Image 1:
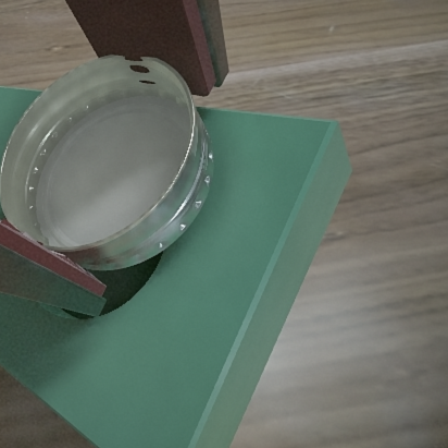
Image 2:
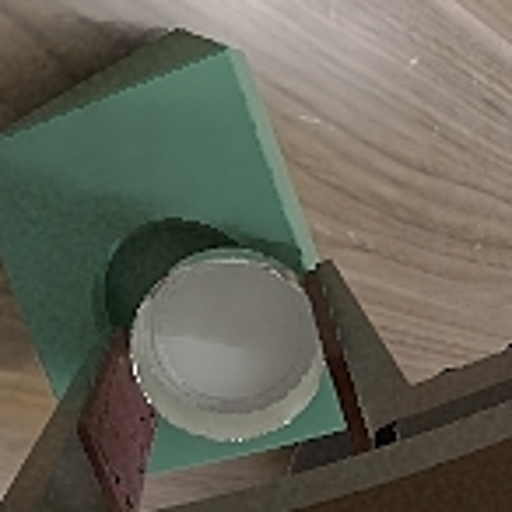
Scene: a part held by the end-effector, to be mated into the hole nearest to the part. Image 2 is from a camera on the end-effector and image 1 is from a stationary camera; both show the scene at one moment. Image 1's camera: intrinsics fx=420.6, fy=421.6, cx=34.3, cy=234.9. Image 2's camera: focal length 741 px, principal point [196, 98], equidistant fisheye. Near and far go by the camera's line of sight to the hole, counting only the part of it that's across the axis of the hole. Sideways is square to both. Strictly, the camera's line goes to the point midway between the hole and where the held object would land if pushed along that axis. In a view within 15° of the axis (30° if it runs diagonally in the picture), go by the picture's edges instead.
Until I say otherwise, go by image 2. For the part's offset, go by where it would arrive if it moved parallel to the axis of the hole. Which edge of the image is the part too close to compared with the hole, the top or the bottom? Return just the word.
bottom
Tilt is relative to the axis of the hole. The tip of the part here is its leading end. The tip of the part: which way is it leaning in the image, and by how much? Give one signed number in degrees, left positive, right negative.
7.5°
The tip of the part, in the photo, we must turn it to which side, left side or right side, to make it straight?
right
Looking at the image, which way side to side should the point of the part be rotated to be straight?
Right
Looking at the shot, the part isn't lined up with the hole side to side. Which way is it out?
Right
